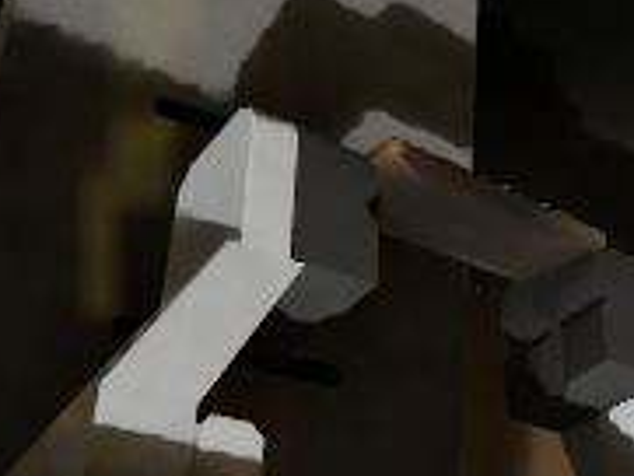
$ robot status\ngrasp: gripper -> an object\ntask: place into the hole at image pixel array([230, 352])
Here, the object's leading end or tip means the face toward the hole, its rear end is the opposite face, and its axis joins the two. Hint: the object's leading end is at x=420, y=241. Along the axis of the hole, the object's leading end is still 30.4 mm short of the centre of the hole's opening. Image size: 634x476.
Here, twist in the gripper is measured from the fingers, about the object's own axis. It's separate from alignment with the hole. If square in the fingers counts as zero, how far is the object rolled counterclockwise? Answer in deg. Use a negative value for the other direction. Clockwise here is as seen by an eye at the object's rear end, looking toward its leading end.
-1

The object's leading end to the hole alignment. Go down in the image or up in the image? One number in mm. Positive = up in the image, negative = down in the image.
-7

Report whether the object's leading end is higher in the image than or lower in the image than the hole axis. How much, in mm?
Higher, 7 mm

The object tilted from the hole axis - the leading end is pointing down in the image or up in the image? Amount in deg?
Down, 1°

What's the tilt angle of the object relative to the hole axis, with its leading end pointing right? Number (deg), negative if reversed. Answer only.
-4

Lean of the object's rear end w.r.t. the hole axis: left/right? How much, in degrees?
Right, 4°

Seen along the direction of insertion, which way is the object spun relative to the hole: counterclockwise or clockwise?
It's spun clockwise.

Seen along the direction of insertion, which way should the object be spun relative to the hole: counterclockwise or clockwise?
It should be spun counterclockwise.

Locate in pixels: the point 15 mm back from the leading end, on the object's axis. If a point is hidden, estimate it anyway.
x=500, y=195

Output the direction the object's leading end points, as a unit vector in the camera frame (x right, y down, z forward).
[-0.60, 0.39, 0.69]

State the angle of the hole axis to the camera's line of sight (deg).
27°

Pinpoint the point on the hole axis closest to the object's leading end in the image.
x=340, y=282

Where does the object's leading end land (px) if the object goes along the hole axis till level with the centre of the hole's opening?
x=304, y=313
